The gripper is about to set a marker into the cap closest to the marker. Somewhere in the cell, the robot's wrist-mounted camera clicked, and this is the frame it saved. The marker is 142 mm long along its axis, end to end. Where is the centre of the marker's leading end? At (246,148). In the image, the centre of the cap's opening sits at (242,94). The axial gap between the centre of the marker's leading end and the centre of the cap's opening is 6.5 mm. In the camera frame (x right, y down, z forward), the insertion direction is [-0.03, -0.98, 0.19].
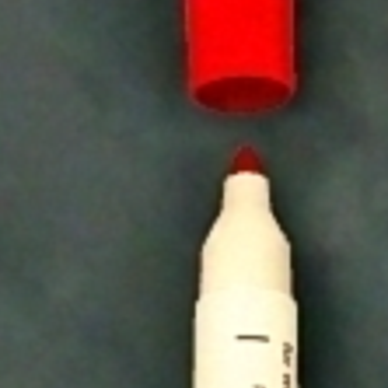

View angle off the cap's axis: 68°
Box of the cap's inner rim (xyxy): [197, 76, 287, 110]
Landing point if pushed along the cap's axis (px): (245,107)
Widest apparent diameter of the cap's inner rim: 90 px
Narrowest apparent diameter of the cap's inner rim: 34 px
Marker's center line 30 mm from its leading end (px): (246,331)
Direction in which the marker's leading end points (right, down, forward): [0.00, -0.93, 0.38]
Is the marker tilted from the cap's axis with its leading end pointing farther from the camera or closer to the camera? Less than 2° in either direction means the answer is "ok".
Farther
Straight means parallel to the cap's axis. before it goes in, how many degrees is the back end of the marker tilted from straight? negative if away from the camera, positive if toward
+11°
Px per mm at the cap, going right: 6.8
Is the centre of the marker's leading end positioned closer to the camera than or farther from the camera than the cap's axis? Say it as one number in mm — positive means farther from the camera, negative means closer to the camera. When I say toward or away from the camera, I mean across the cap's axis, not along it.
5
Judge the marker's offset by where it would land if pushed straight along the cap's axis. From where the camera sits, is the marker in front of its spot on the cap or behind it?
behind
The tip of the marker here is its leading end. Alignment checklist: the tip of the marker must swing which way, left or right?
left
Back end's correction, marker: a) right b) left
a
